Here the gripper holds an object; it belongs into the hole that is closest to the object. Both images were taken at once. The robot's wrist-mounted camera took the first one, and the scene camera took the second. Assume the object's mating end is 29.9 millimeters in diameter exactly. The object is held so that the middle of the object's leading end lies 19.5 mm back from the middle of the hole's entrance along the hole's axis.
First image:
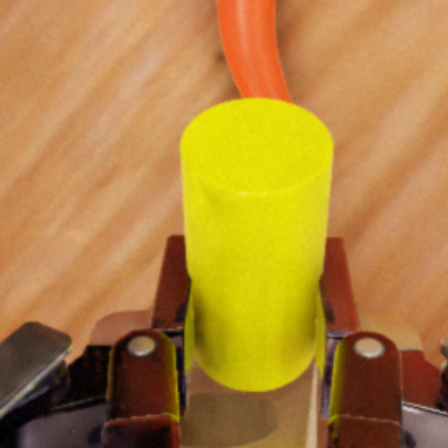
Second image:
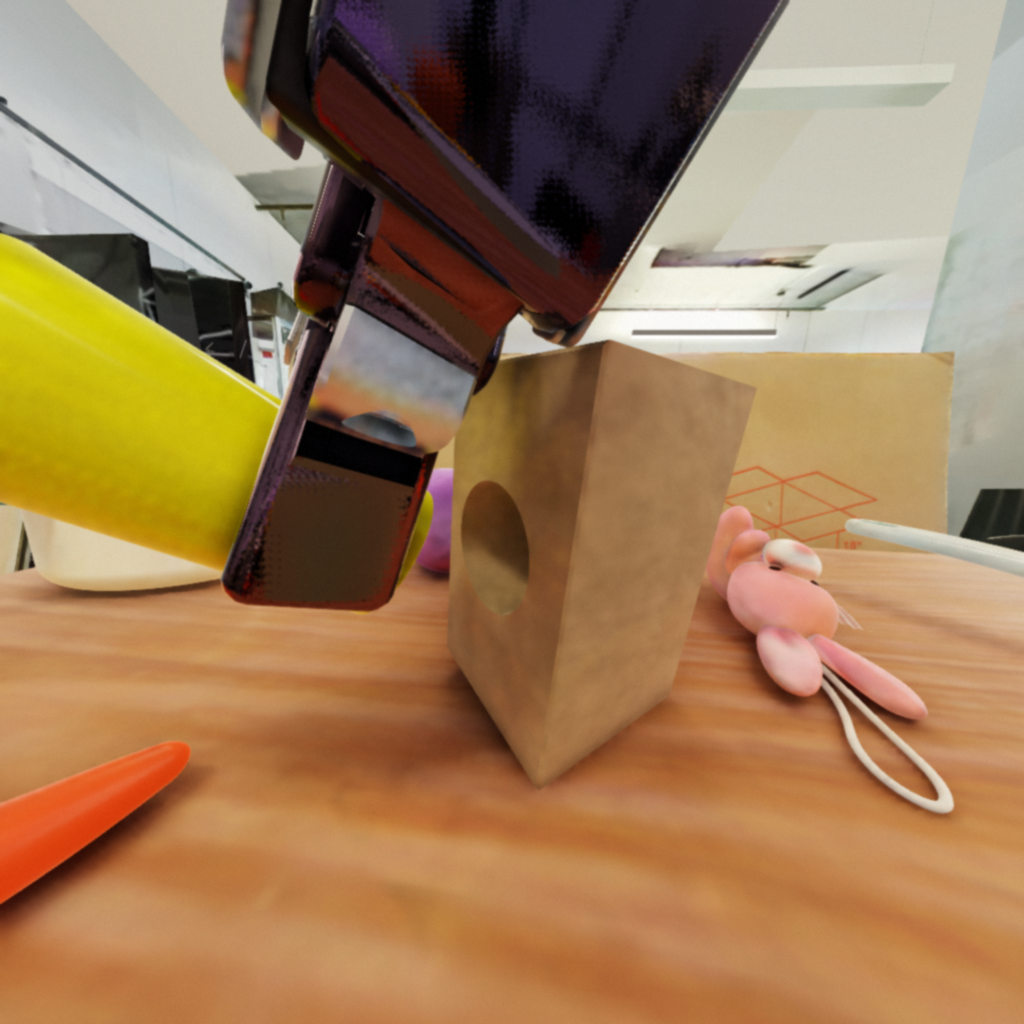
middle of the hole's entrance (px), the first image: x=215, y=418
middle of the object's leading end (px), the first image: x=254, y=337
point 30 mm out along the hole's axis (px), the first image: x=215, y=293
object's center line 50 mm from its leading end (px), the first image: x=256, y=179
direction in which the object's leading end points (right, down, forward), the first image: [-0.02, 0.81, 0.59]
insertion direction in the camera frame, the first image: [0.00, 1.00, 0.04]
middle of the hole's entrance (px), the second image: x=489, y=547
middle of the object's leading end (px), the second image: x=392, y=547
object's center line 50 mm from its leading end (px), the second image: x=62, y=392
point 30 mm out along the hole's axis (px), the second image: x=345, y=571
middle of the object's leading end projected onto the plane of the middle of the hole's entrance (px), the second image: x=471, y=536
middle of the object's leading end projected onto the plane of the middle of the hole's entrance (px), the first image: x=254, y=418

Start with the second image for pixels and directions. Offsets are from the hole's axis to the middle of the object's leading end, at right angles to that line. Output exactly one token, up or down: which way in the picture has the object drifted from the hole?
up

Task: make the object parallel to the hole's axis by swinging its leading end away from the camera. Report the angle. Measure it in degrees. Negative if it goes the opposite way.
-12

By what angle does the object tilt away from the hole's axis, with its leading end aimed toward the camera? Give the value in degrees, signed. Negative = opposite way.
-12

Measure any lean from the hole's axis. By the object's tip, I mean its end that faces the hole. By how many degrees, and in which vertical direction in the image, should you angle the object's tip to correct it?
32° up

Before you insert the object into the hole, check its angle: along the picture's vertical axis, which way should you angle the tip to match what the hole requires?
Up

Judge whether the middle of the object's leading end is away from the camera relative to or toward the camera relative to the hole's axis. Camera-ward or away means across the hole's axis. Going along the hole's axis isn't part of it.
away
